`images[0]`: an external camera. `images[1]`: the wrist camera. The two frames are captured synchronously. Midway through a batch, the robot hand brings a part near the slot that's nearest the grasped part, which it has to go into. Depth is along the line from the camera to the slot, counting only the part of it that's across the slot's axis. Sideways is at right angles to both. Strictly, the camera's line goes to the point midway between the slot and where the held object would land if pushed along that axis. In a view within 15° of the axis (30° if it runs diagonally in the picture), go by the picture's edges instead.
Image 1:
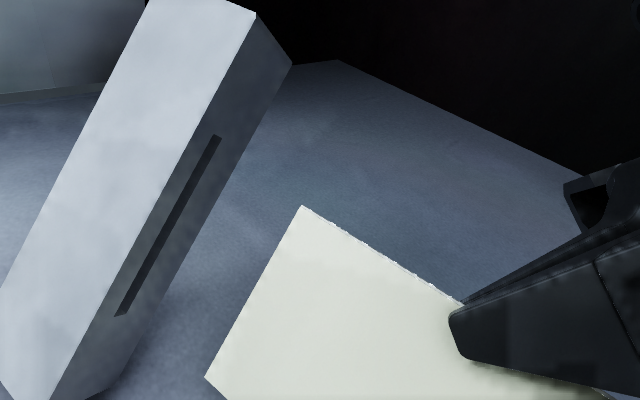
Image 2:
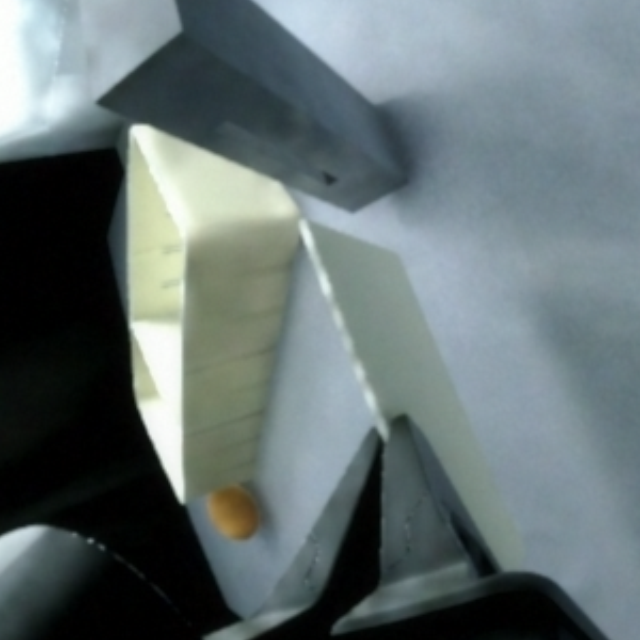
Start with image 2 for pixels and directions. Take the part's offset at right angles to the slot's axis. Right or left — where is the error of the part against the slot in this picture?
Right
